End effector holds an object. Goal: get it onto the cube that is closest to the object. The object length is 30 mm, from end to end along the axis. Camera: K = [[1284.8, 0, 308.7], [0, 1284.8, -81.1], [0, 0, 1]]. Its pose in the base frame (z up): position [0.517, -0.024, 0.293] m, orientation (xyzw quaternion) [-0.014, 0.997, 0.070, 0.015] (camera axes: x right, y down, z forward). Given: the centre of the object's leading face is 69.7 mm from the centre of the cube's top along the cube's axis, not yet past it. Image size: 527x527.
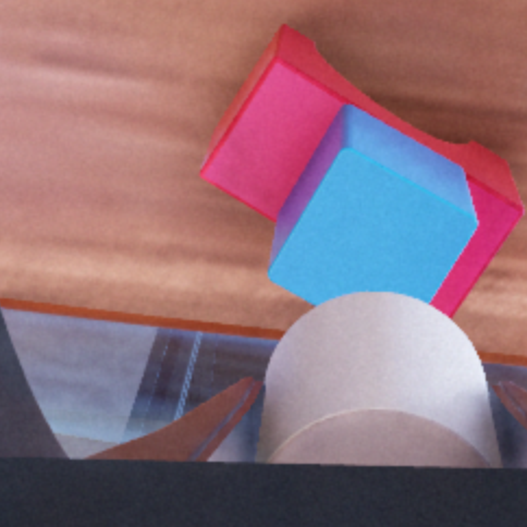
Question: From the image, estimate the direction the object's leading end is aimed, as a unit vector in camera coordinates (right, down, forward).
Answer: [0.04, -0.13, 0.99]
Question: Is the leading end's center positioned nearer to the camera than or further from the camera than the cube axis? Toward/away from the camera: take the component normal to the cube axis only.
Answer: Nearer
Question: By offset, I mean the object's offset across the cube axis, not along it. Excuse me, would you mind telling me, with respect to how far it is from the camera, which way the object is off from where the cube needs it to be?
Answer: Too near the camera
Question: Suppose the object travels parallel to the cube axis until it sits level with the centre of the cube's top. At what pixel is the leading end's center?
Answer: [368, 202]
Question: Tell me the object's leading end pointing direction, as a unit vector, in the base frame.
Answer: [0.00, 0.01, -1.00]
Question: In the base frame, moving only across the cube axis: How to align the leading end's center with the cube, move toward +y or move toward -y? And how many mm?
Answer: +y, 9 mm
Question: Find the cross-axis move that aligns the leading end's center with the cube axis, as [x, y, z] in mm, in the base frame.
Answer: [-1.0, 9.1, 0.0]
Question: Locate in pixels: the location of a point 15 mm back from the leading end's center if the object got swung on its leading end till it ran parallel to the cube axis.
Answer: [377, 461]
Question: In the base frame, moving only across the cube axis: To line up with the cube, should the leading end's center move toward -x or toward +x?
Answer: -x
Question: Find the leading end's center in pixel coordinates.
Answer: [375, 396]
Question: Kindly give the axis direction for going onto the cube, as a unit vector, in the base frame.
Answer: [0.00, 0.00, -1.00]
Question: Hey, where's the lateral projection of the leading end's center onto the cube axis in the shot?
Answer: [380, 462]
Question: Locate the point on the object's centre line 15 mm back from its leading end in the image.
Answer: [376, 459]
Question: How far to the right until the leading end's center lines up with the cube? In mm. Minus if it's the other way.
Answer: 0
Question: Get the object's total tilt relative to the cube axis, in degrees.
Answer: 1 degree
